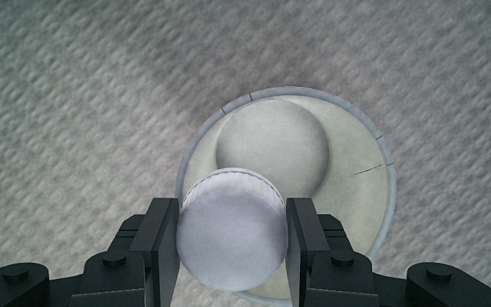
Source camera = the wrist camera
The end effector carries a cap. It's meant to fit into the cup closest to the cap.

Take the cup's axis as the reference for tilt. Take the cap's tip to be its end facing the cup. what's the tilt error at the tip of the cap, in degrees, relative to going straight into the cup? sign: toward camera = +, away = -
+5°
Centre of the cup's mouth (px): (288, 201)
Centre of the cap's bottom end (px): (233, 217)
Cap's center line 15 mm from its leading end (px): (232, 238)
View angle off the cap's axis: 22 degrees
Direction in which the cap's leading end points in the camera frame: [0.00, -0.27, 0.96]
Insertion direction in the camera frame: [-0.01, -0.19, 0.98]
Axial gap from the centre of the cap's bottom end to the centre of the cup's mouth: 11 mm
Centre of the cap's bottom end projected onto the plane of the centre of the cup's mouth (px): (233, 207)
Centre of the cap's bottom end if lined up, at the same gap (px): (291, 211)
